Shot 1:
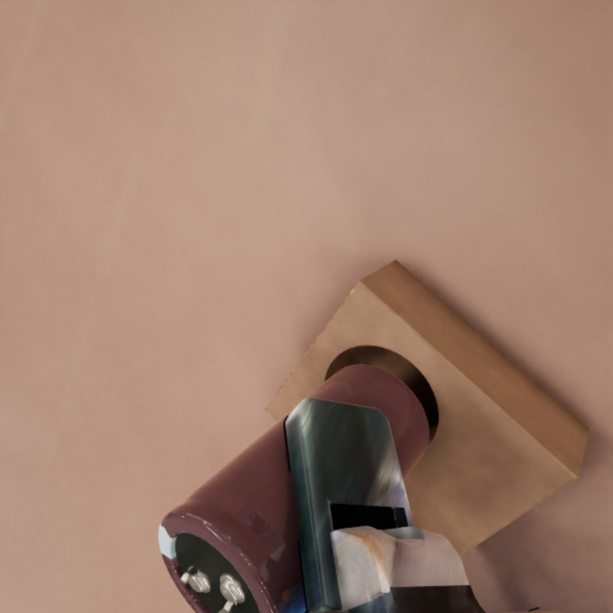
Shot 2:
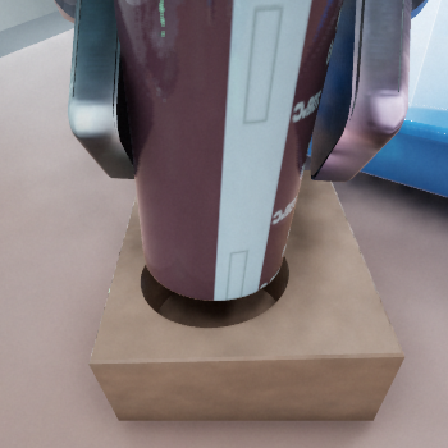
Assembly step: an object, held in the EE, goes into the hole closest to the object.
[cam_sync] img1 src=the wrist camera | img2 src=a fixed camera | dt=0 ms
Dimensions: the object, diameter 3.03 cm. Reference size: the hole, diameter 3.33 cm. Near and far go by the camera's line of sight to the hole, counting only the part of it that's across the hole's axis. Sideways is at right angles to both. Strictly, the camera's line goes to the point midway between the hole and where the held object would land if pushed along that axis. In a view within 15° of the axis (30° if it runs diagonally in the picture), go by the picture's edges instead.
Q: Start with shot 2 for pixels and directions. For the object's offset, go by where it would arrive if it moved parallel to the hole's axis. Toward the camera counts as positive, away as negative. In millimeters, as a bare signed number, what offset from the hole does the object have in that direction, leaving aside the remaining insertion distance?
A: -1.7
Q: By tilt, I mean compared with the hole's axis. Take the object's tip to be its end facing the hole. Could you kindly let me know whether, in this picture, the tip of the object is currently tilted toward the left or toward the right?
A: The tip is tilted toward the left.
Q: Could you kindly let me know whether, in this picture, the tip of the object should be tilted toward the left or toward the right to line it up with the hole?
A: The tip should be tilted toward the right.
